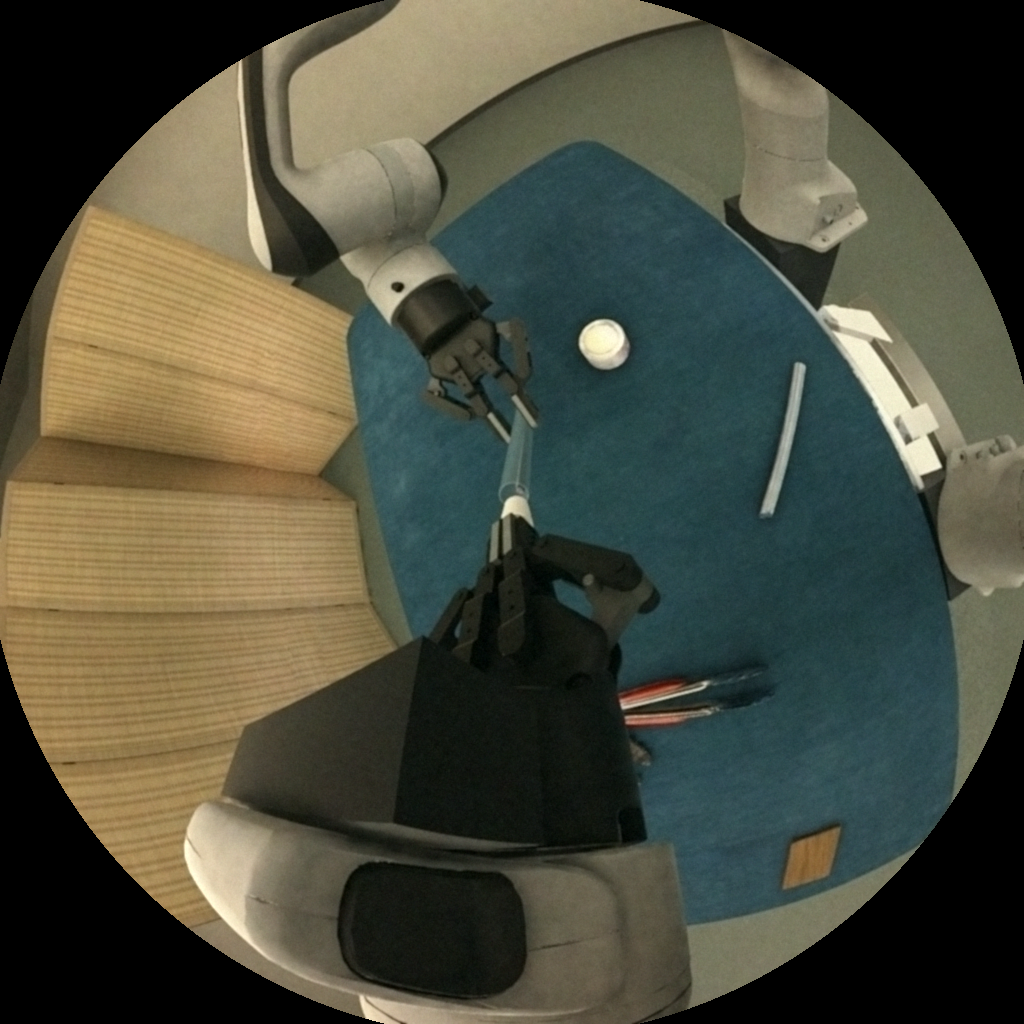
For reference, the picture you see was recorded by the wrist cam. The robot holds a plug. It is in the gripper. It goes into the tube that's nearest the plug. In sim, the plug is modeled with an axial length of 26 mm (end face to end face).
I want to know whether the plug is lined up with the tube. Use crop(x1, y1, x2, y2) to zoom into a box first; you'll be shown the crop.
crop(480, 450, 580, 550)
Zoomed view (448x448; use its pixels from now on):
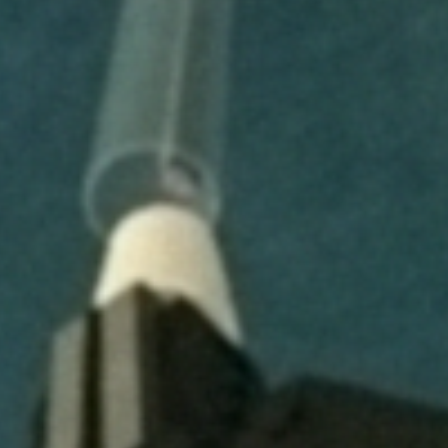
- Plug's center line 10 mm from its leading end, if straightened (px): (159, 285)
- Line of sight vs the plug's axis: 31.9°
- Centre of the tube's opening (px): (151, 203)
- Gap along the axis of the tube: 12.6 mm
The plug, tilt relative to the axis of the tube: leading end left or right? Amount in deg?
Left, 3.6°
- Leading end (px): (163, 248)
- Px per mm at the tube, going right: 6.4
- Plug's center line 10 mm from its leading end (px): (163, 285)
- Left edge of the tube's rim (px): (91, 195)
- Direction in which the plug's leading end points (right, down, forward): [0.01, -0.54, 0.84]
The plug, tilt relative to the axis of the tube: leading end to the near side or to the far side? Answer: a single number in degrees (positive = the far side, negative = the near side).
0.8
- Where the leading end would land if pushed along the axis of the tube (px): (168, 205)
